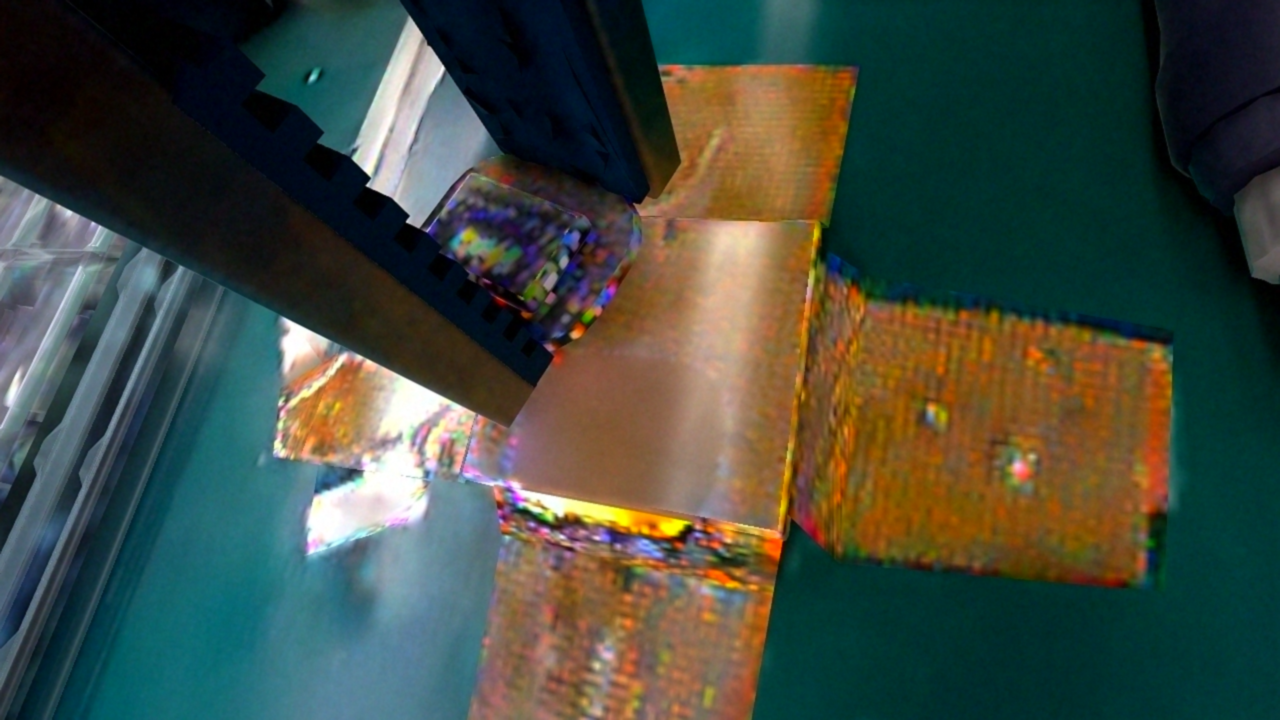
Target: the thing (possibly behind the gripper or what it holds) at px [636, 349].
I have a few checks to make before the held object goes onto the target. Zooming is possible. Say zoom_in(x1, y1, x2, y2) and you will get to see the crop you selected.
zoom_in(310, 20, 1010, 720)
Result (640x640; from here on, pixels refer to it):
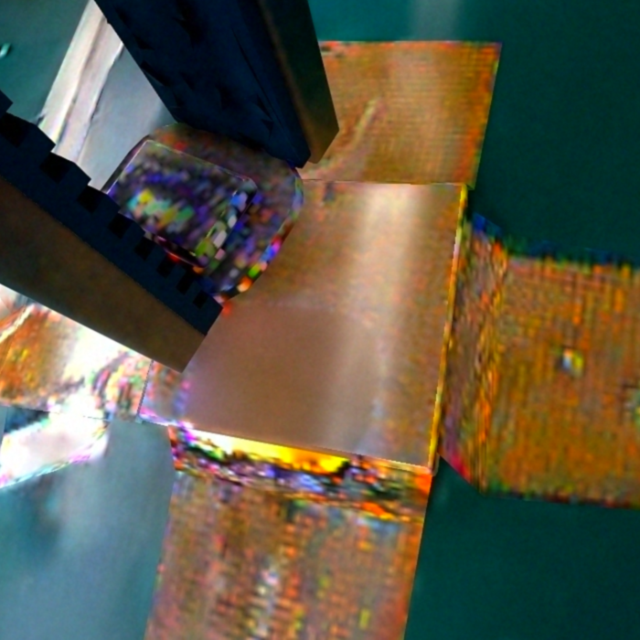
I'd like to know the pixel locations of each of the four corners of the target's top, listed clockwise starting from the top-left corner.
(199, 173), (471, 178), (436, 479), (130, 420)
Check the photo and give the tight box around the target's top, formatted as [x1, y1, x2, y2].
[130, 173, 471, 479]
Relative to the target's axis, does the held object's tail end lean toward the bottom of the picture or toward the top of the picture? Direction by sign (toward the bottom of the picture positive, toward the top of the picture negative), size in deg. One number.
-3.5
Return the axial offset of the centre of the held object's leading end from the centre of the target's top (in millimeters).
22 mm
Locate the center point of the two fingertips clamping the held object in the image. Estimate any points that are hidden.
(192, 209)
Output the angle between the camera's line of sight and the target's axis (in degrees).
26.0°
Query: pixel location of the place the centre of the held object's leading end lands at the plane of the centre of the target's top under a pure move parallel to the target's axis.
(252, 273)
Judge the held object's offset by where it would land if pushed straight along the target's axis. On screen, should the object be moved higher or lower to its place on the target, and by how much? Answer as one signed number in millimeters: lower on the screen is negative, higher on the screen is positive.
-6 mm
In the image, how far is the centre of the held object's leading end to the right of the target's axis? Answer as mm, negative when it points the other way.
-8
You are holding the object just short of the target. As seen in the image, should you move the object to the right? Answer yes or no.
Yes
